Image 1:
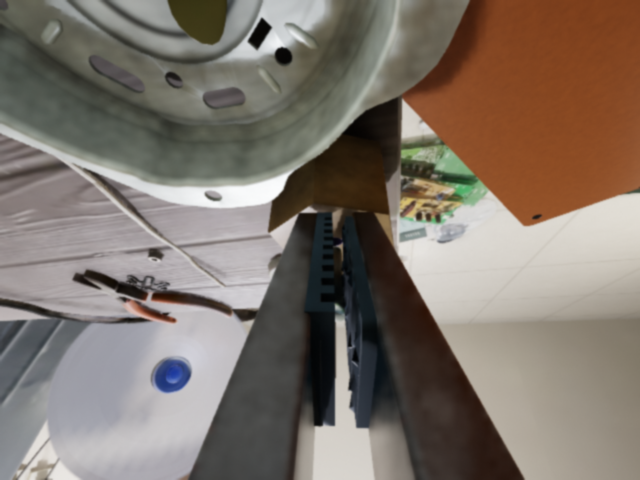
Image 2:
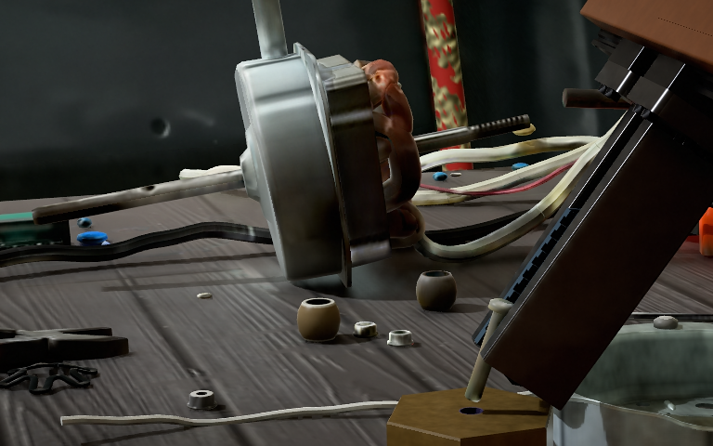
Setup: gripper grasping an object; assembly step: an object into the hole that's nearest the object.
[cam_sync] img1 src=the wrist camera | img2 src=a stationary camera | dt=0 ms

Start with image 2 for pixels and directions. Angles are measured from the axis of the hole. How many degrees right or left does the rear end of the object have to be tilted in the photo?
18.6° left.

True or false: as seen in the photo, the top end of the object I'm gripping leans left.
False

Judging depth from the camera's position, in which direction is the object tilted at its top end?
Away from the camera's position

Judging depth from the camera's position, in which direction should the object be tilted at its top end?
Toward the camera's position

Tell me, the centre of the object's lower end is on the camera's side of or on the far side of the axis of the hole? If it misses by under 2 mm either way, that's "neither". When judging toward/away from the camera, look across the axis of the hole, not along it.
neither
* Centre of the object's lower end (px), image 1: (335, 249)
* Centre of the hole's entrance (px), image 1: (334, 241)
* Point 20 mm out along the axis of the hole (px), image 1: (334, 299)
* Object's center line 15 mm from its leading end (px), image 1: (336, 284)
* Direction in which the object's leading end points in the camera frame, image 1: [0.03, -0.66, 0.75]
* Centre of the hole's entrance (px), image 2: (471, 410)
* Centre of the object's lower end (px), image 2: (471, 399)
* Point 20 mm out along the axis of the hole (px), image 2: (470, 332)
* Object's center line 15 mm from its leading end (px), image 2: (491, 343)
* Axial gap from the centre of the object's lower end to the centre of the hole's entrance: 3.0 mm
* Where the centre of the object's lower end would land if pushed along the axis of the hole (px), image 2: (471, 411)
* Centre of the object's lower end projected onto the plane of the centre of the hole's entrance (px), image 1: (335, 241)
